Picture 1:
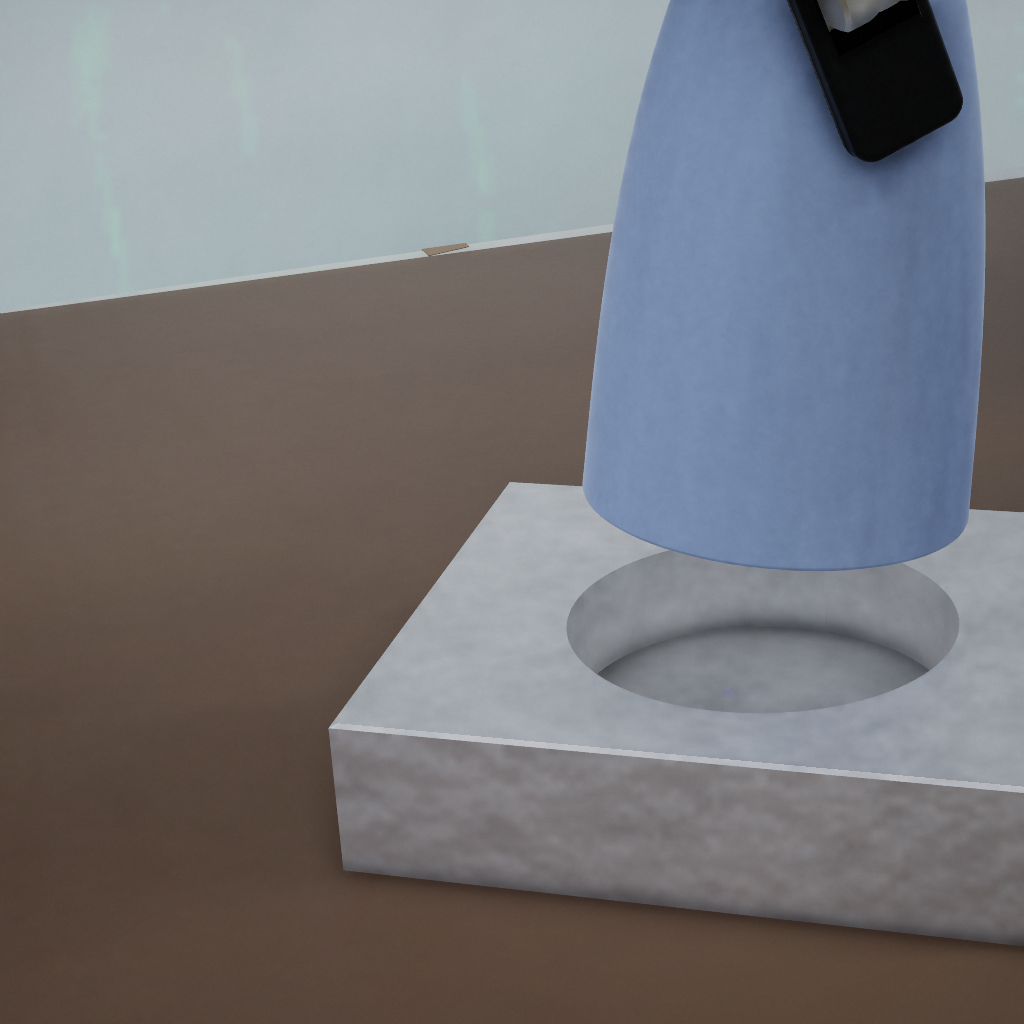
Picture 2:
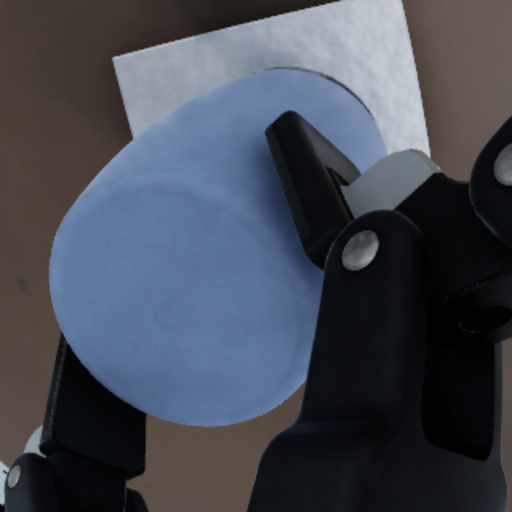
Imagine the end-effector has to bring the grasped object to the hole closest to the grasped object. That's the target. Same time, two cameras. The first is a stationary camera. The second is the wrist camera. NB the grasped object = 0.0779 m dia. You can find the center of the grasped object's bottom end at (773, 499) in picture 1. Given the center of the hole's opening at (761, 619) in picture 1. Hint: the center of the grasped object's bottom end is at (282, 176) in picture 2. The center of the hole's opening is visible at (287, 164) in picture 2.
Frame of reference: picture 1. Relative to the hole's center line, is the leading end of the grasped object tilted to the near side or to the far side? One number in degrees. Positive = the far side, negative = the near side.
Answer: -3.1
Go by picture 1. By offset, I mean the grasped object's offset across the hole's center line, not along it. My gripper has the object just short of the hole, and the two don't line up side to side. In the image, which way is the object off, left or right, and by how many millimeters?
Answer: Right, 3 mm
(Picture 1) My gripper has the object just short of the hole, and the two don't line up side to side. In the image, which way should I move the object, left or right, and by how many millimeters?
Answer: Left, 3 mm
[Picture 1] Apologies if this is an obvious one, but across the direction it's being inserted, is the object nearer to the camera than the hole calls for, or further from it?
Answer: nearer
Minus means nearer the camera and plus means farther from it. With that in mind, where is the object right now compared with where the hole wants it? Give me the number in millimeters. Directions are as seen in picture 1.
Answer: -2 mm
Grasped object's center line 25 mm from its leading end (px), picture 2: (267, 195)
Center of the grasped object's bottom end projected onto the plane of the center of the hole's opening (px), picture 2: (289, 155)
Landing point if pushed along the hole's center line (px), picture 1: (775, 623)
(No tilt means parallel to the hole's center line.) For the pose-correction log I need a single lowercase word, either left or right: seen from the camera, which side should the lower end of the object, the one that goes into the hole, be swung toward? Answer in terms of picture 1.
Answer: right
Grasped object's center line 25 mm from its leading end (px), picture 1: (784, 381)
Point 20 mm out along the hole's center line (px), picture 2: (282, 179)
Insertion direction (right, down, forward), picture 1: [0.06, 0.92, 0.40]
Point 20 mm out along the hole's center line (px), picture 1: (759, 532)
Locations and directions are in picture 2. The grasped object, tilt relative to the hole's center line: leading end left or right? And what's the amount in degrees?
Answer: Right, 6.1 degrees
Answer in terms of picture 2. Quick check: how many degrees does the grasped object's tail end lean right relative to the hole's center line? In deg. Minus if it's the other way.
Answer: -6.1
